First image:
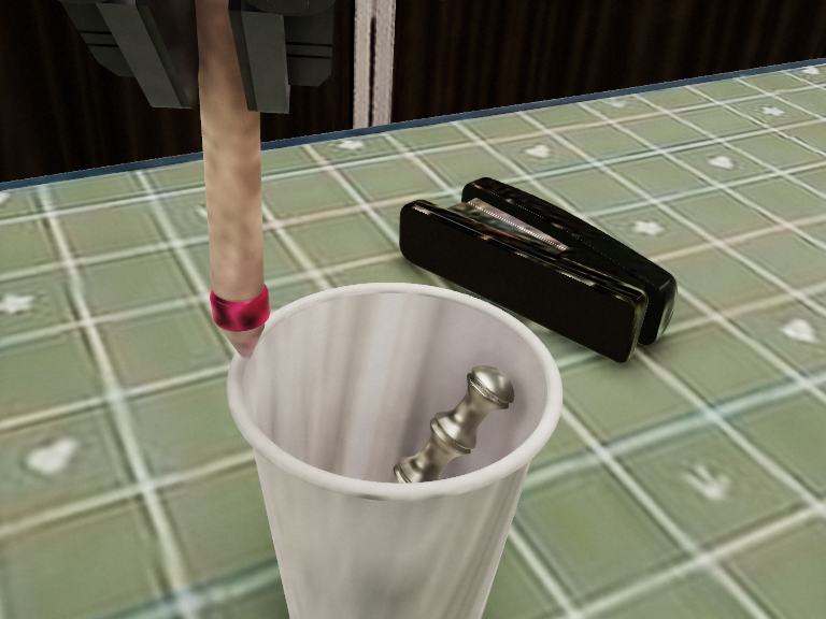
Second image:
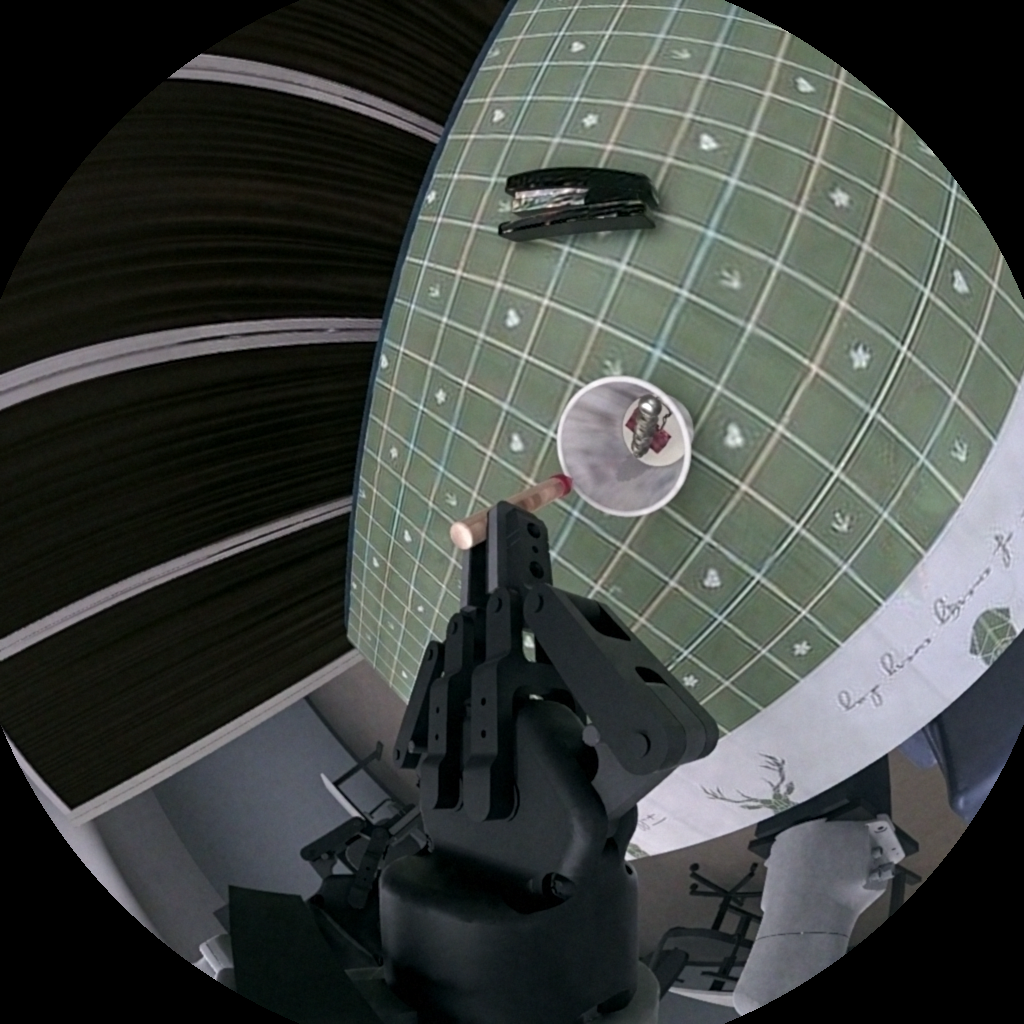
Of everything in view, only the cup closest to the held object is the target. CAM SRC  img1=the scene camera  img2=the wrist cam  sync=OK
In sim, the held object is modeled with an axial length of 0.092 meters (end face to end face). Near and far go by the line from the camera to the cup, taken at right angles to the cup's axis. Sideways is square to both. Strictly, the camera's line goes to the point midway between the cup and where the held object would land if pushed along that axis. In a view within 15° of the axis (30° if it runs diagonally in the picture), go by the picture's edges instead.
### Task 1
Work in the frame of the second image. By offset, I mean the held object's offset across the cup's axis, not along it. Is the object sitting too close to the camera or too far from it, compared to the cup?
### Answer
Too far

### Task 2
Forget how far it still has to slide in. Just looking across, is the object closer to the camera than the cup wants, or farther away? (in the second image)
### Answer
farther away

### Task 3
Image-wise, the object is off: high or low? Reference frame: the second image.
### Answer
Low
